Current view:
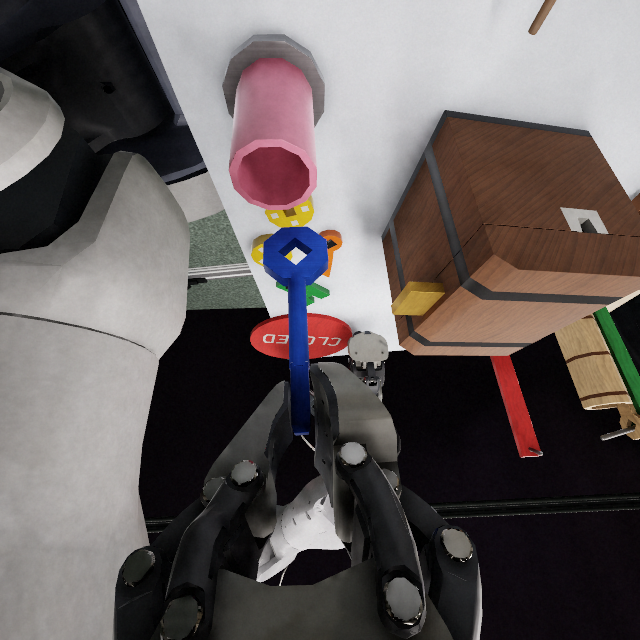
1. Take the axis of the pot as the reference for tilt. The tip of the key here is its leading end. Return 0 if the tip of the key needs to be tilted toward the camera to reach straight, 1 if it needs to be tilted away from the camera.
0
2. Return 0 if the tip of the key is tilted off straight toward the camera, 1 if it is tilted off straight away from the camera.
1
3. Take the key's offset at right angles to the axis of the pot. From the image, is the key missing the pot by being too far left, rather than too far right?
No
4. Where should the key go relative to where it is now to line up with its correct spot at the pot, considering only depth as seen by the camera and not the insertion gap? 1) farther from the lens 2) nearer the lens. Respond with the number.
2
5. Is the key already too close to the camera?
No
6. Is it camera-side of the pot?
No.
